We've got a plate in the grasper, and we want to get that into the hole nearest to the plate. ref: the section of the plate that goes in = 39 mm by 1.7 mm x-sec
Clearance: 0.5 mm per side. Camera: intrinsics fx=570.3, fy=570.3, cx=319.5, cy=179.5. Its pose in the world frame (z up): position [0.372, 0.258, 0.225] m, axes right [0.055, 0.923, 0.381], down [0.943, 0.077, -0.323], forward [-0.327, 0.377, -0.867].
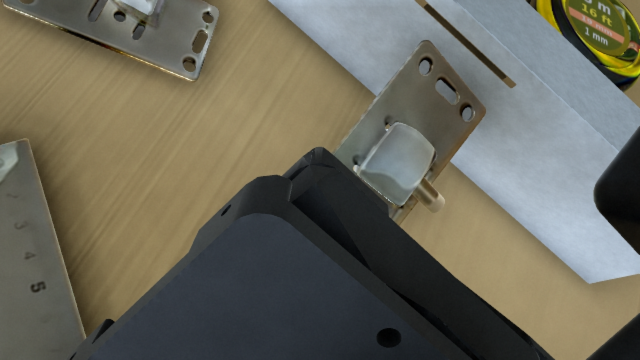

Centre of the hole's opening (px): (465, 42)
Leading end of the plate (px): (458, 74)
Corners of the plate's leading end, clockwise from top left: (424, 36), (427, 37), (489, 108), (486, 107)
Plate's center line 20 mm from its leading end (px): (423, 118)
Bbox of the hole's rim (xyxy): [423, 3, 507, 80]
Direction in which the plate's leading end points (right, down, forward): [0.62, -0.79, 0.05]

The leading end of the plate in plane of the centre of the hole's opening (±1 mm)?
No
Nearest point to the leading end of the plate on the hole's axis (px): (445, 71)
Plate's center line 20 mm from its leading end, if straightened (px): (433, 110)
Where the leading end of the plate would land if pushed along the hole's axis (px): (478, 44)

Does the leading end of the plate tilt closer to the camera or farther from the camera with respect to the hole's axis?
Closer

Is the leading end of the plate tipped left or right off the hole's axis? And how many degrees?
3 degrees right

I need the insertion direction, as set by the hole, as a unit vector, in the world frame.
[-0.79, 0.62, 0.00]

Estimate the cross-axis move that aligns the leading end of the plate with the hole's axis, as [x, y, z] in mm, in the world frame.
[-2.3, -3.0, -3.1]

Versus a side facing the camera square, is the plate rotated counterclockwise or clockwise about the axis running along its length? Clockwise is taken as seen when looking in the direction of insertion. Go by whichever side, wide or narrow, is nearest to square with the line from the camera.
Clockwise

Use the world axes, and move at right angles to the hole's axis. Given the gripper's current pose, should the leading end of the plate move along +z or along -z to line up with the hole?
-z

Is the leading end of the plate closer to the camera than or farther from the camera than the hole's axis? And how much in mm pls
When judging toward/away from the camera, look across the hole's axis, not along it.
2 mm closer

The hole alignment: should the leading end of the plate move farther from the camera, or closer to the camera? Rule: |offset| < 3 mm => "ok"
ok

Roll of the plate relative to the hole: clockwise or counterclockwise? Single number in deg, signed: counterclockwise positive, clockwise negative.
-22

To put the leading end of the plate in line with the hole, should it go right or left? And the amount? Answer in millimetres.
4 mm left

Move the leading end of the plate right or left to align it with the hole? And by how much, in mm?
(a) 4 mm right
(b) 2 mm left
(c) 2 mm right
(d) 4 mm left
d

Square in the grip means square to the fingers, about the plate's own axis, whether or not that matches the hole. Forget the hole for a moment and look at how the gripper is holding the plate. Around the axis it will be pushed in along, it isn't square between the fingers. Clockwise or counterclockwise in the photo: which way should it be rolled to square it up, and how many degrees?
counterclockwise, 12 degrees
